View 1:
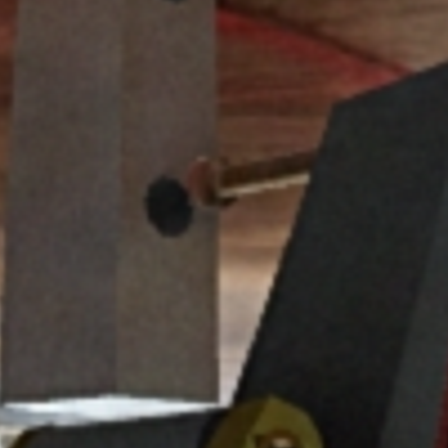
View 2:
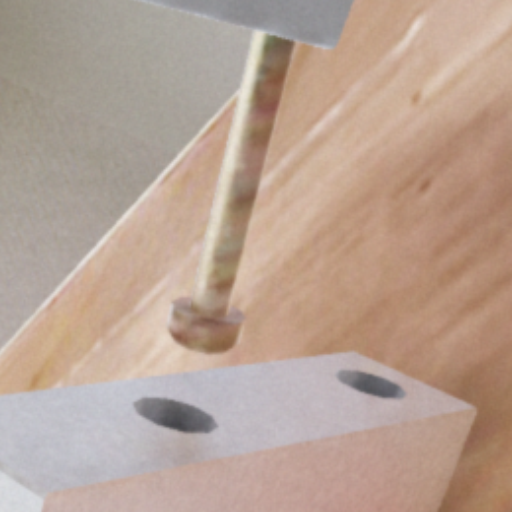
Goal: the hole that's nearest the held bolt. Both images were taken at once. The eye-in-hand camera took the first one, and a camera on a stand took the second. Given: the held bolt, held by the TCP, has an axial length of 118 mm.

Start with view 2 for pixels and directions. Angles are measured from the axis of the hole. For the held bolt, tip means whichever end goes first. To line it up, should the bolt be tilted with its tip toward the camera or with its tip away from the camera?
Tilt it 4° with its tip toward the camera.
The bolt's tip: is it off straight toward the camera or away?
Away, by 4°.
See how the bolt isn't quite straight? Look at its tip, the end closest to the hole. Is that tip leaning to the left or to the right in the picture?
Right
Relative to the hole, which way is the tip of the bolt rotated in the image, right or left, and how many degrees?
Right, 2 degrees
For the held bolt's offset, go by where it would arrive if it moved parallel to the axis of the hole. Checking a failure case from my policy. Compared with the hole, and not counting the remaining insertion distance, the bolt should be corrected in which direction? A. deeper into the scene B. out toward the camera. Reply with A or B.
B
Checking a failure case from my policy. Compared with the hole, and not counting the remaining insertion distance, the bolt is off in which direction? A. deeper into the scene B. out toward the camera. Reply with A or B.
A
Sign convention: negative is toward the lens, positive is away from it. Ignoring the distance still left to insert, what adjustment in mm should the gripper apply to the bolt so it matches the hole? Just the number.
-1.8
